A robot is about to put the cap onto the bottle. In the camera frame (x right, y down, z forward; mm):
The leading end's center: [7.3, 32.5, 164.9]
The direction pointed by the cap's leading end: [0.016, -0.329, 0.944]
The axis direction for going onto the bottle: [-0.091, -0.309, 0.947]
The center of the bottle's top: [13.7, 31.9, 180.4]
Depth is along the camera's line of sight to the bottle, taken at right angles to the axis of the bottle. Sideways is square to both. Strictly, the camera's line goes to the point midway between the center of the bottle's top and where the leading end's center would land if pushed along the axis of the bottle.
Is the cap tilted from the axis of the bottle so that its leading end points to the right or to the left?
Right
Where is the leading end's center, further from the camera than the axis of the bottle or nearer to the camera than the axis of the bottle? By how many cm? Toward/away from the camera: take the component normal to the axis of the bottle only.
Nearer, 0.63 cm
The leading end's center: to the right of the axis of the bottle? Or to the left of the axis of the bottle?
Left
